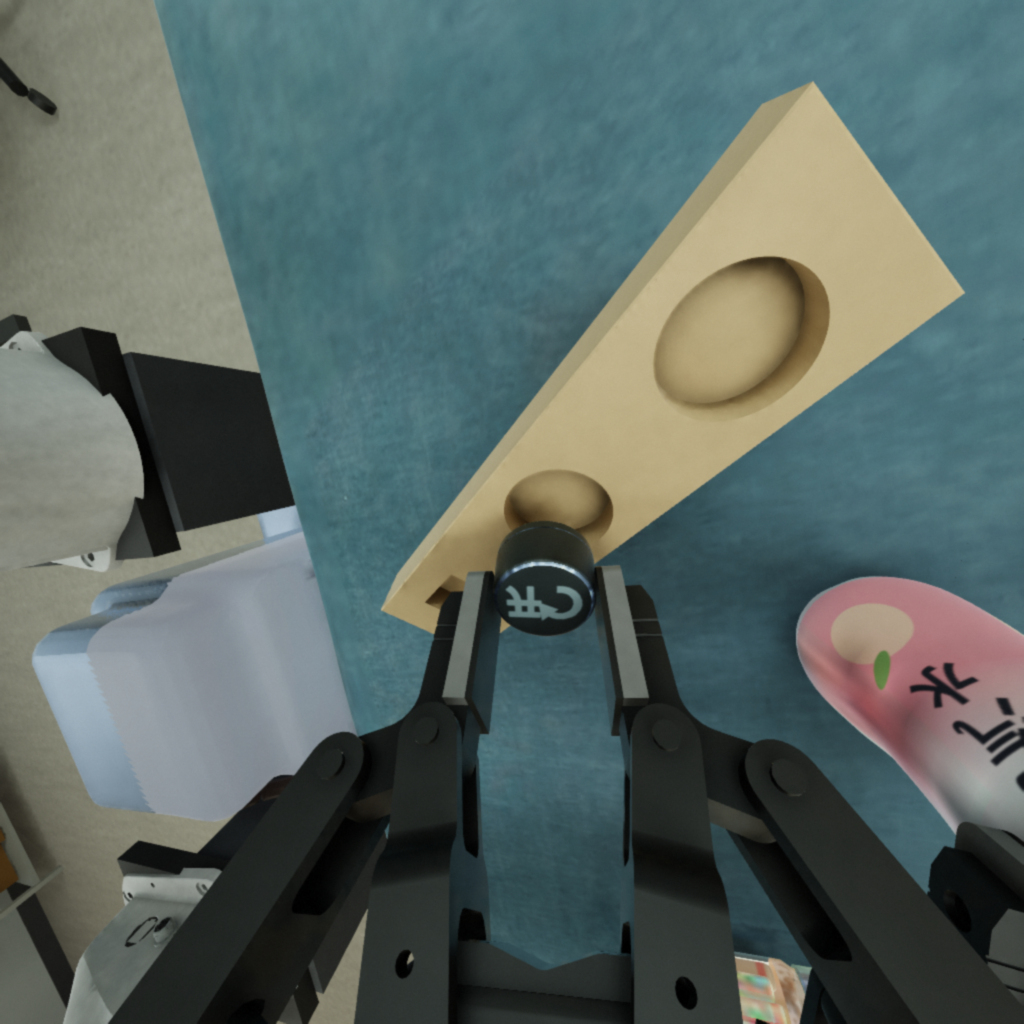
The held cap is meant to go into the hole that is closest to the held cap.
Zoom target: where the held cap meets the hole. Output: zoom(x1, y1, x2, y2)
zoom(430, 470, 660, 700)
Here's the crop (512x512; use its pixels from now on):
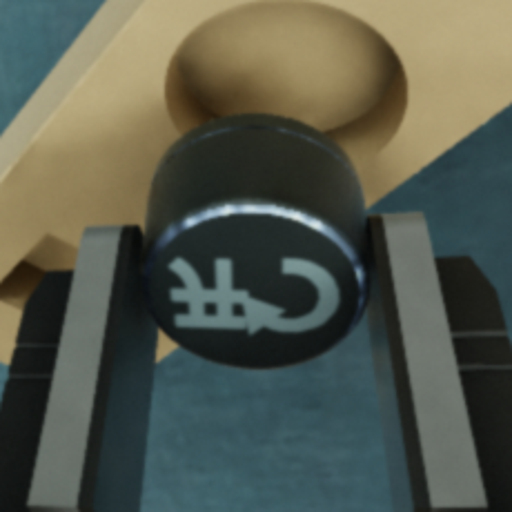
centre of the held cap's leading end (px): (255, 201)
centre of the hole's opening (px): (283, 99)
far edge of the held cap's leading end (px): (251, 280)
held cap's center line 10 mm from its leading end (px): (254, 247)
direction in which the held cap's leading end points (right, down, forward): [0.08, -0.51, 0.86]
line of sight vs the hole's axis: 40.7 deg
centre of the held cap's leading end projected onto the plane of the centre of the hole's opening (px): (260, 134)
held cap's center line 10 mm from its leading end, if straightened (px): (251, 256)
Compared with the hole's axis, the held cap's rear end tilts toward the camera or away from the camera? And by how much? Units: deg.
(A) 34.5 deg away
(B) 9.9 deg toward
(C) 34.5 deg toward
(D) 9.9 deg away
B
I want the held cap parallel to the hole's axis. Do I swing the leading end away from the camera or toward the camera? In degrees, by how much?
toward, 9.9 deg
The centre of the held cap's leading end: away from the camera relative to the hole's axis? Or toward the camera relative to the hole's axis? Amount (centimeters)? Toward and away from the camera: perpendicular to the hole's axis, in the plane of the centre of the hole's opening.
away, 0.8 cm
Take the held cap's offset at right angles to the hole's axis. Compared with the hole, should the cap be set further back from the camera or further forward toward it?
Further forward
